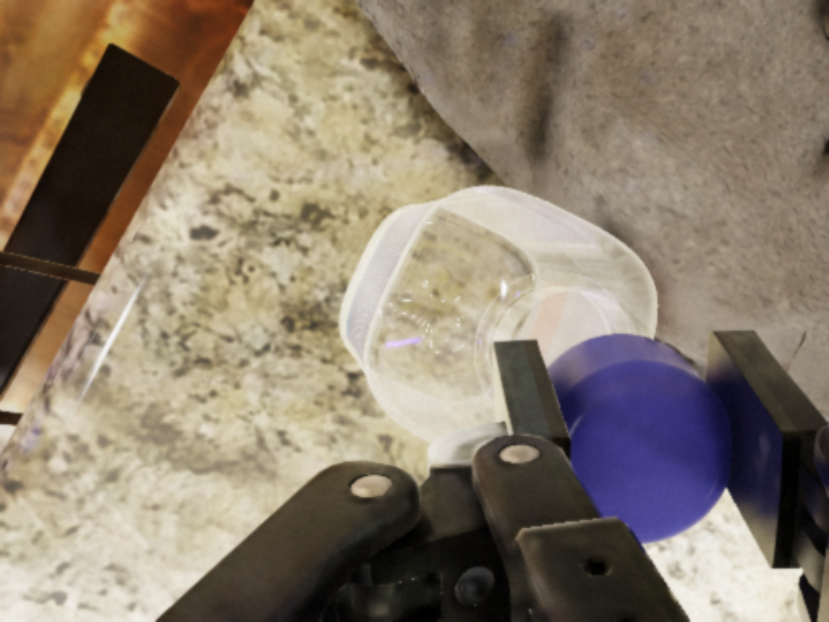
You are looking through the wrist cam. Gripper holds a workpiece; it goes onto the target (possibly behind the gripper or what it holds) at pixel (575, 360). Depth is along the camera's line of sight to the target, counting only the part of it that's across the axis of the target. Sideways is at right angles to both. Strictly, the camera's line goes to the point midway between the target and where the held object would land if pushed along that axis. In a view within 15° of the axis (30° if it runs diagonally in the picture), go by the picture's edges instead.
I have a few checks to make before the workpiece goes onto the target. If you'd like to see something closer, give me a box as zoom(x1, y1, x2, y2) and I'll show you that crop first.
zoom(400, 190, 770, 560)
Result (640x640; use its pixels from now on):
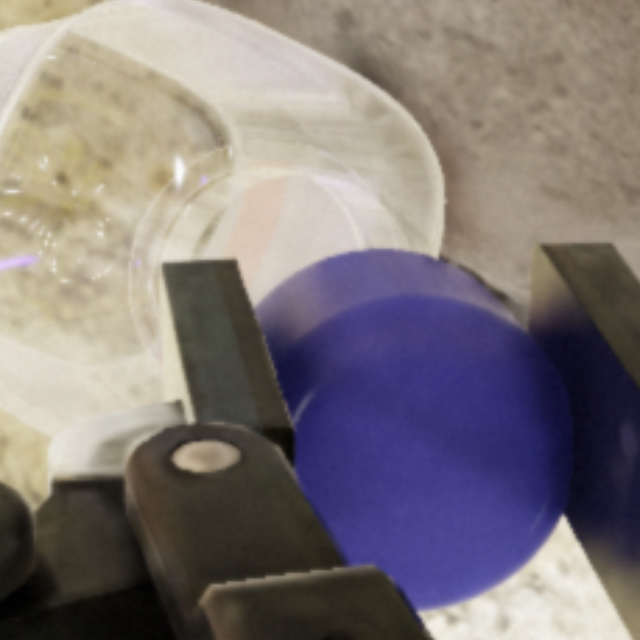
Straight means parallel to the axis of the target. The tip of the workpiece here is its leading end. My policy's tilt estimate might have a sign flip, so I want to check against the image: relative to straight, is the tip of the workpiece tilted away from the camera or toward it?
The tip is tilted away from the camera.
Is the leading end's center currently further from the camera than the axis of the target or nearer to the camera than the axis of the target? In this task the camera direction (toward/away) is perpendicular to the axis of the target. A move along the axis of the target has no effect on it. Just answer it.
further
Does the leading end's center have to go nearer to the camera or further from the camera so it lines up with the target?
nearer
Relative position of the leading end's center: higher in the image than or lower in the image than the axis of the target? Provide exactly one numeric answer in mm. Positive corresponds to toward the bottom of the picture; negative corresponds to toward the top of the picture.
6
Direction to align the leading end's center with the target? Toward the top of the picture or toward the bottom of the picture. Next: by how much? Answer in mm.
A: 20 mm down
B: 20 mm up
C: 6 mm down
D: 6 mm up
D
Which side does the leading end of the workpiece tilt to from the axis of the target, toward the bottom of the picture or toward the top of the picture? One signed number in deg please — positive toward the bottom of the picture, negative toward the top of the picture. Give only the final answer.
-10.8
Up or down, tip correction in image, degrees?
Down 10.8°
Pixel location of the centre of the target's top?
x=302, y=294
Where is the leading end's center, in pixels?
x=373, y=398
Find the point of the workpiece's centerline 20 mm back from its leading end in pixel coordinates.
x=419, y=472
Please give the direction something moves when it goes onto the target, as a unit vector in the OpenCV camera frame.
[-0.12, -0.07, 0.99]
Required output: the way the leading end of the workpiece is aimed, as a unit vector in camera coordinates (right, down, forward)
[0.00, -0.22, 0.98]
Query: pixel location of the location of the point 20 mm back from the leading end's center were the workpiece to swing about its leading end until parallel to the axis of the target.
x=447, y=439
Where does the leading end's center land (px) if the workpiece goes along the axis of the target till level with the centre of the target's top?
x=342, y=381
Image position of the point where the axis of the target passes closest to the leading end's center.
x=331, y=306
